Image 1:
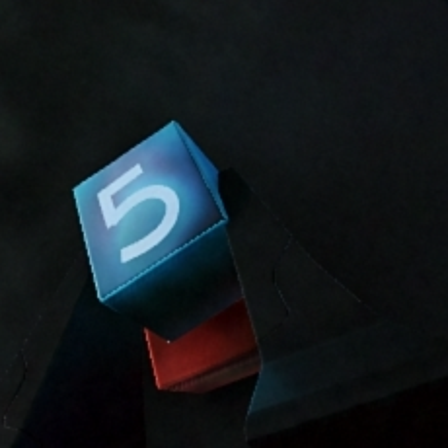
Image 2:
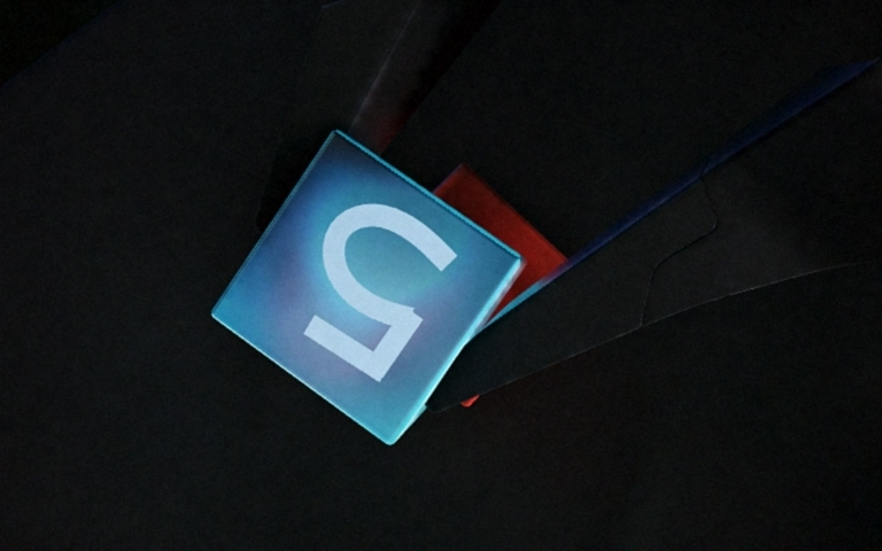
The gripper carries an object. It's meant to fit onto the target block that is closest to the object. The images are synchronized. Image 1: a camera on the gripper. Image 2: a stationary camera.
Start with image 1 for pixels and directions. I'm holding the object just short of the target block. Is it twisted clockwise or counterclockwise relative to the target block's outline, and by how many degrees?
Counterclockwise, 9 degrees.
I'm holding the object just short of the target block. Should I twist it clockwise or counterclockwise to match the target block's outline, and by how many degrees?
Clockwise, 9 degrees.
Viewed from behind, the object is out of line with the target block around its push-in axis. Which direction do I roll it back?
Clockwise
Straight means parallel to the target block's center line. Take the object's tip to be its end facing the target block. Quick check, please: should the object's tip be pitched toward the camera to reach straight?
No
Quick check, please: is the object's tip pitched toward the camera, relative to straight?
Yes
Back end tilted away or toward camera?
away
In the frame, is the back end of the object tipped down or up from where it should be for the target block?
up
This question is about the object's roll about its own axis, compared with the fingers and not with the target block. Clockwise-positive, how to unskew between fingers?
+11°
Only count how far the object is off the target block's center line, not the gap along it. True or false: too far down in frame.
False
